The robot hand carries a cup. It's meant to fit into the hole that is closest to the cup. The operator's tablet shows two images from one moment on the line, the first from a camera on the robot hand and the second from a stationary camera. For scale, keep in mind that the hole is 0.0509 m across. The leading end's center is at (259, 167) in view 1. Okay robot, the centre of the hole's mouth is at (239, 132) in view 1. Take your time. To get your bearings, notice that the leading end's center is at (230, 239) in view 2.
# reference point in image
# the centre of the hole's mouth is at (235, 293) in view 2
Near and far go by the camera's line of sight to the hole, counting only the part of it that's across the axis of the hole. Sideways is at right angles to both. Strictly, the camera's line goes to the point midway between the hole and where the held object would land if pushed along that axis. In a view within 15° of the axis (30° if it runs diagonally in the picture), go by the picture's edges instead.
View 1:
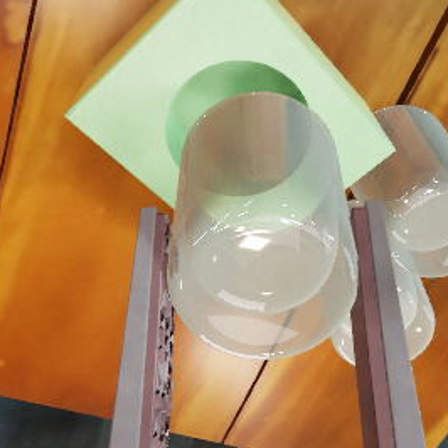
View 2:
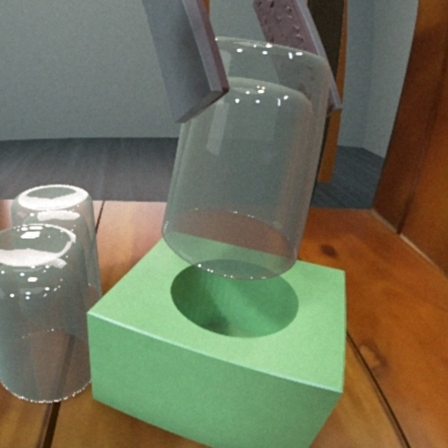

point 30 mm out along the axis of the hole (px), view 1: (243, 172)
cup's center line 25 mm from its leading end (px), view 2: (244, 172)
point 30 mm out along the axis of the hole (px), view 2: (248, 222)
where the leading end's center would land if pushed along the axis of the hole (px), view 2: (221, 293)
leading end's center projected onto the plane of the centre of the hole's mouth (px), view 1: (254, 137)

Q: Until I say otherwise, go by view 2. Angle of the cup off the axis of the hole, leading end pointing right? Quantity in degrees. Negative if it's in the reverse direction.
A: -5

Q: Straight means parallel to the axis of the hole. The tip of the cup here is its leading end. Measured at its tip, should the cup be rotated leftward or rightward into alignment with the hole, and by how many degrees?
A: Rightward, 5°

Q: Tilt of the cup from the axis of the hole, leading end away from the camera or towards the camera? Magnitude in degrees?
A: 1° away

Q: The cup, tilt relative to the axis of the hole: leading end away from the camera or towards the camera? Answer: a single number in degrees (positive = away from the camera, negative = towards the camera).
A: 1

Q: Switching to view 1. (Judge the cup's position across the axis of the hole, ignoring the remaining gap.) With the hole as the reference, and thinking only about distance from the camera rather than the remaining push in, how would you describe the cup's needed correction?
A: Closer to the camera
